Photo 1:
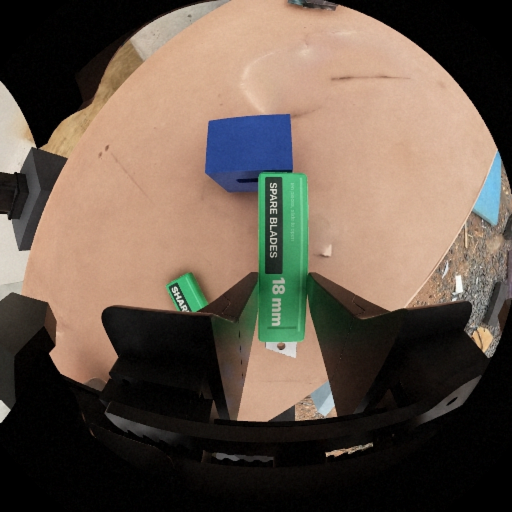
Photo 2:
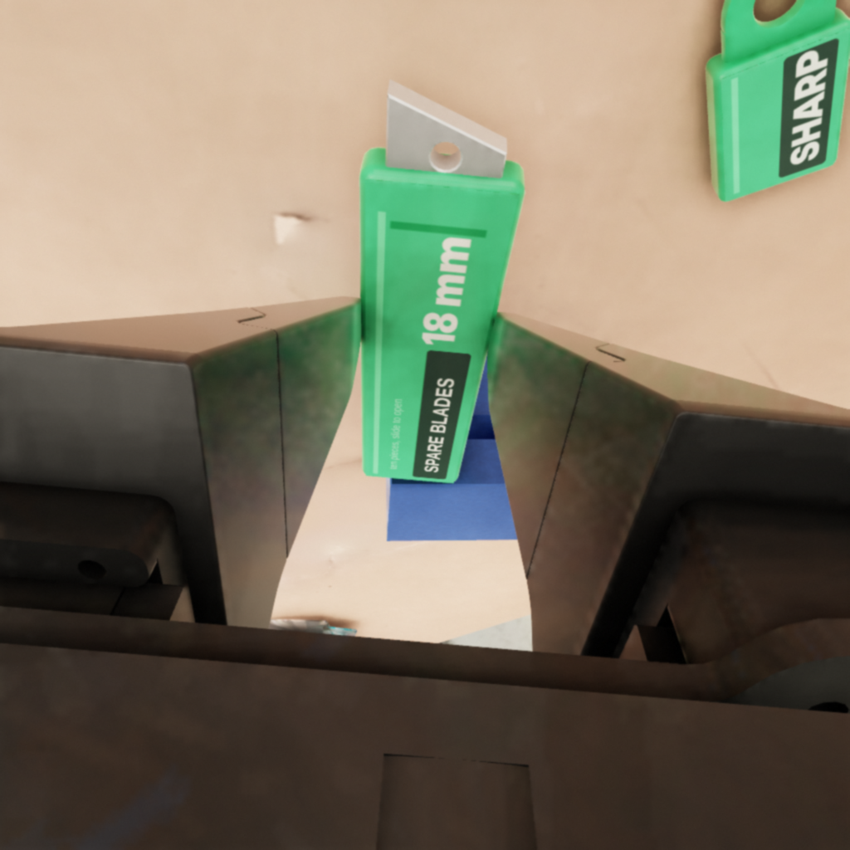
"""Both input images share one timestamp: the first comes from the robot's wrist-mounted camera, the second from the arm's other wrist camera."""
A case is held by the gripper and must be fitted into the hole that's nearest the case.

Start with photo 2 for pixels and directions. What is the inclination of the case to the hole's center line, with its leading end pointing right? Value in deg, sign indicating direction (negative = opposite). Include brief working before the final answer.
Leading end at (410,469)
50 mm back along its center line: (424,347)
If it were straight, that would be at (423,346)
The difference has a component of 0.3 px right
At about 4.77 px/mm, that's 0.3 / 4.77 = 0.1 mm
Its back end leans asin(0.1 / 50) = 0° that way
=> 0
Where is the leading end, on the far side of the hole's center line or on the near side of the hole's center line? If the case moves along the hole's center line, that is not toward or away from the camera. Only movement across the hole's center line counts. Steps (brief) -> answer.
Photo 2: leading end at (410,469), hole at (461,426)
Photo 1: leading end at (282,173), hole at (258,180)
Let g be the gap along the axis, d the offset away from photo 2's camera, and s the offset to the right in photo 2
s ≈ -12.1 mm
In photo 2 it looks -14.4 mm out along the axis: 0.59 g + 0.81 d + 0.05 s = -14.4
In photo 1 it looks -3.8 mm out along the axis: 0.96 g + 0.28 d - 0.02 s = -3.8
Solving: g = 1.0 mm, d = -17.7 mm
=> near side
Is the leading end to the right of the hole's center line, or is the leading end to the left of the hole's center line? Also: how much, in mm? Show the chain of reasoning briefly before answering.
Leading end at (410,469), hole at (461,426)
Gap along the axis ≈ 1.1 mm
Pushed straight in, it lands at (410,471)
Its miss has a component of 42.8 px left
Scale that way ≈ 3.53 px/mm
Offset = 42.8 / 3.53 = 12.1 mm
=> 12.1 mm left
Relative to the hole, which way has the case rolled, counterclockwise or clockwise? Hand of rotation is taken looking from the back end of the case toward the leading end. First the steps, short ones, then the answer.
Across its leading end, its midline runs from (363,465) to (456,473)
Matched to the hole, that would run from (363,469) to (456,469)
So it's rolled about 6° clockwise
=> clockwise
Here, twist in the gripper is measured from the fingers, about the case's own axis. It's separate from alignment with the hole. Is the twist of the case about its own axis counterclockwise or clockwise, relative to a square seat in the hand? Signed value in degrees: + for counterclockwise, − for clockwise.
0
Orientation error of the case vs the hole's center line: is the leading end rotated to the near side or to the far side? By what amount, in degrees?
0°
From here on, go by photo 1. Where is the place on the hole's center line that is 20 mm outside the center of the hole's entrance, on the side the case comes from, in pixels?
(258,211)
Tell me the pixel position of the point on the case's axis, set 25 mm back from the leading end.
(283,218)
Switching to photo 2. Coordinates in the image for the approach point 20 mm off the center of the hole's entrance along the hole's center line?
(470,383)
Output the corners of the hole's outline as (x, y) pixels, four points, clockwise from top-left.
(414,414), (504,415), (508,439), (415,439)
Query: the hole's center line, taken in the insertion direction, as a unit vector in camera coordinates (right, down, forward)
[-0.08, 0.58, 0.81]
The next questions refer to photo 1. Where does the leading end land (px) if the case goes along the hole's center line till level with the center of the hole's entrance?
(282,171)
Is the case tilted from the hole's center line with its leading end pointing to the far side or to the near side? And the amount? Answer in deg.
0°
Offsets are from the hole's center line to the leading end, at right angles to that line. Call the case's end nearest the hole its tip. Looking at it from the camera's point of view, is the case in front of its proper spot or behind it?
front
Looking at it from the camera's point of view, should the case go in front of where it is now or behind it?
behind
